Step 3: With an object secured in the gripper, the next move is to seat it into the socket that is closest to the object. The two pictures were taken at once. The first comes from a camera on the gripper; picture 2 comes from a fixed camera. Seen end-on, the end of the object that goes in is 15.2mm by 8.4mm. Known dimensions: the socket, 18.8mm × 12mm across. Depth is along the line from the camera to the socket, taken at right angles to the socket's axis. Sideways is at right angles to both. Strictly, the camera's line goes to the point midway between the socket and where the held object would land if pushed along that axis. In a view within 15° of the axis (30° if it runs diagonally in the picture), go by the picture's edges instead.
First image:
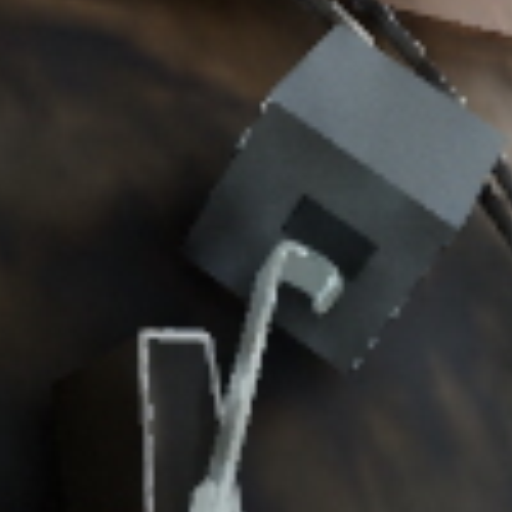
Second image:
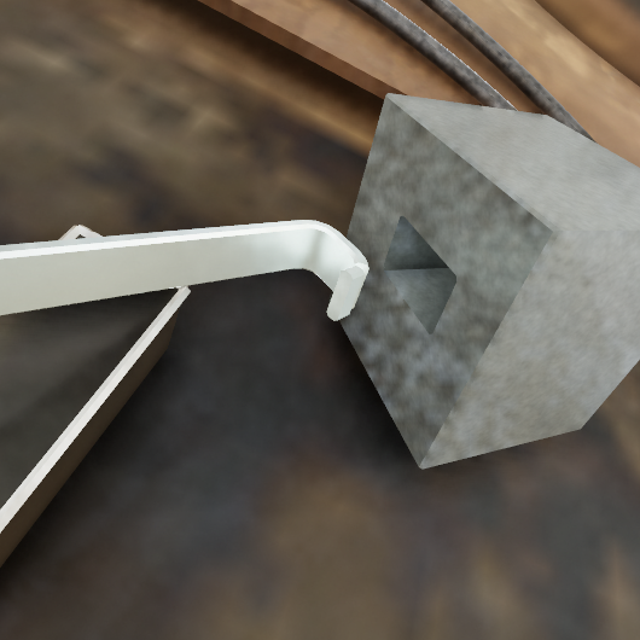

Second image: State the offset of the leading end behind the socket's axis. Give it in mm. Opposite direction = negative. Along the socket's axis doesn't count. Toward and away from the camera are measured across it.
-0.1
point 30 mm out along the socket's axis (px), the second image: (239, 281)
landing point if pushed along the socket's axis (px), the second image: (415, 261)
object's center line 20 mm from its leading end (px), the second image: (228, 283)
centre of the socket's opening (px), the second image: (415, 272)

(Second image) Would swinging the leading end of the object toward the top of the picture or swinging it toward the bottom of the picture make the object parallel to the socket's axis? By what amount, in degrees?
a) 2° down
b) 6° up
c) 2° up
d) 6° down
d

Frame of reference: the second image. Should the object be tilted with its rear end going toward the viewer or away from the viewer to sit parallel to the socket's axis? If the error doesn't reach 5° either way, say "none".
away

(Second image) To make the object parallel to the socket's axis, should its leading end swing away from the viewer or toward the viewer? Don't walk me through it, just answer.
toward
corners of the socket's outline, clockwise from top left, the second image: (401, 213), (458, 278), (431, 336), (382, 268)
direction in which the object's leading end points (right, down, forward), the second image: [0.76, -0.16, 0.62]
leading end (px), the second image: (344, 264)
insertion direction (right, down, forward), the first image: [0.41, -0.35, 0.84]
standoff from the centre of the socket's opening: 13.2 mm
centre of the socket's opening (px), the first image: (328, 238)
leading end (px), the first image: (303, 264)

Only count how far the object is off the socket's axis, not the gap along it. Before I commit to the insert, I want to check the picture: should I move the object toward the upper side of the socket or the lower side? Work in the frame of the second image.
Move it toward the lower side in the picture.

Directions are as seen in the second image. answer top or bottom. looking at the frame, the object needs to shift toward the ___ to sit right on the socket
bottom
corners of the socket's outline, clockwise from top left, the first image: (303, 192), (379, 246), (352, 283), (279, 231)
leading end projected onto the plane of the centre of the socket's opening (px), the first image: (327, 230)
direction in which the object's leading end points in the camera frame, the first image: [0.16, -0.43, 0.89]
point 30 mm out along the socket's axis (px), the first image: (270, 320)

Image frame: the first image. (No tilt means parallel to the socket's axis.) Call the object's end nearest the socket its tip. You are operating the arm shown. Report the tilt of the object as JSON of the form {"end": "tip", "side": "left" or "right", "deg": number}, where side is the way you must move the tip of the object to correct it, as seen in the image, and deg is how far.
{"end": "tip", "side": "right", "deg": 15}

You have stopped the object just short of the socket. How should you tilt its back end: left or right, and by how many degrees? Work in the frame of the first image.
Left, 15°
